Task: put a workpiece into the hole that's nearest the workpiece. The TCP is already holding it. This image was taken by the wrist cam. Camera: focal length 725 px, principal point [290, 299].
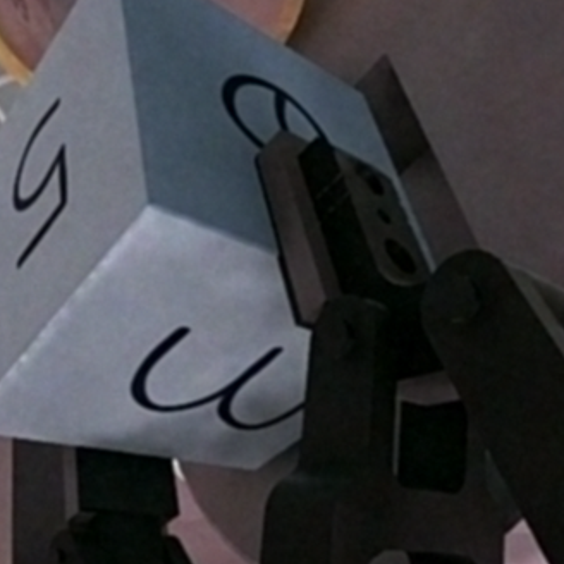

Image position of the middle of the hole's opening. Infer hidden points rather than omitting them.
[333, 242]
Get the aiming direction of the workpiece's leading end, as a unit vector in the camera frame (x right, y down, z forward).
[0.75, 0.25, 0.62]
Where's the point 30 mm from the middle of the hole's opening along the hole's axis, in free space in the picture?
[235, 202]
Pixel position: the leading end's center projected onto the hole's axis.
[325, 238]
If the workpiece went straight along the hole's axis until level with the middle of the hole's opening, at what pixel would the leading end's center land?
[318, 282]
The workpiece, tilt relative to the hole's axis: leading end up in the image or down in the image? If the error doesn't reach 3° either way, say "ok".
ok
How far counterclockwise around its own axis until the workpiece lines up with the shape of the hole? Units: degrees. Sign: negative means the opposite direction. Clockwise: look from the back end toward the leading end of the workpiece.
0
